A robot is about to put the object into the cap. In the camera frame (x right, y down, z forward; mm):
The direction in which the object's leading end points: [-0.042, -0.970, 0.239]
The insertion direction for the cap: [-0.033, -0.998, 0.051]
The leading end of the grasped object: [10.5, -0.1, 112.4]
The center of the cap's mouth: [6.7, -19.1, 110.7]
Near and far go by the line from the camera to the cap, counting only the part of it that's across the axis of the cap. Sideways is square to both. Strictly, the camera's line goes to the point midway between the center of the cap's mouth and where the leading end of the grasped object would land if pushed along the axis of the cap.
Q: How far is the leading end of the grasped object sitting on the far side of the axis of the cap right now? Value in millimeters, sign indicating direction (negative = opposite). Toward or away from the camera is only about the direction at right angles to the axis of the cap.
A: 2.9

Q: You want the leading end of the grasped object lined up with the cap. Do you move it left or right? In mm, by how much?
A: 3.0 mm left

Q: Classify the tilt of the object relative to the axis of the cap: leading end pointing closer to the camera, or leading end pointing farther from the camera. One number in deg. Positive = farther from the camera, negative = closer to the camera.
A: 10.8

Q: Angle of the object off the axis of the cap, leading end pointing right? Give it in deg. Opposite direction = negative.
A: -1.4
